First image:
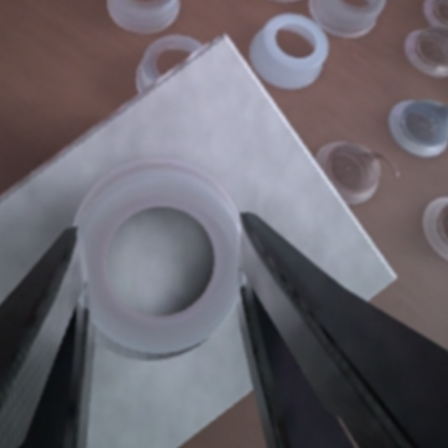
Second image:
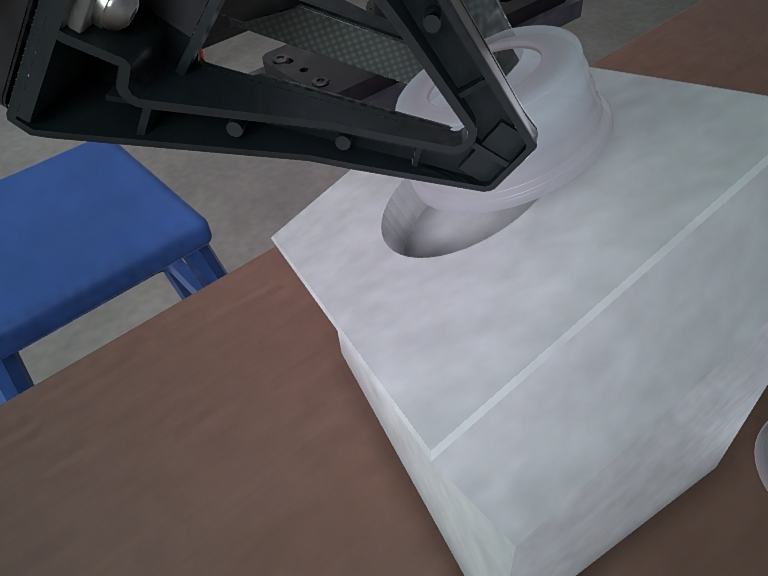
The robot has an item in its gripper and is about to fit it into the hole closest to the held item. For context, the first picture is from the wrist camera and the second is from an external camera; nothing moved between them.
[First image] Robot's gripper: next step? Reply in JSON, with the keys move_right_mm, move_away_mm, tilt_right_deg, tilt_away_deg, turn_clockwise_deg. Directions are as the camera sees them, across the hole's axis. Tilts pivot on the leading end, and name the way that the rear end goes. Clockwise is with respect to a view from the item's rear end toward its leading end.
{"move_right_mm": -2.3, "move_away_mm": 12.4, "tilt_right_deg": 0, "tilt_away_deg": 8, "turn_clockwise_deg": 0}
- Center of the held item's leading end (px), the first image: (158, 242)
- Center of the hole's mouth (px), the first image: (153, 279)
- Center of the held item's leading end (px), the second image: (507, 148)
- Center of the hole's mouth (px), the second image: (465, 183)
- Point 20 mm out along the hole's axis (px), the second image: (423, 115)
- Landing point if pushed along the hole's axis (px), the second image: (516, 165)
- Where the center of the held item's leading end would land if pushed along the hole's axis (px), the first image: (157, 235)

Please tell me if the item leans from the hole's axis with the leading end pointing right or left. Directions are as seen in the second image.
Left

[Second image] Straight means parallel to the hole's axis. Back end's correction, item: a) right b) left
b
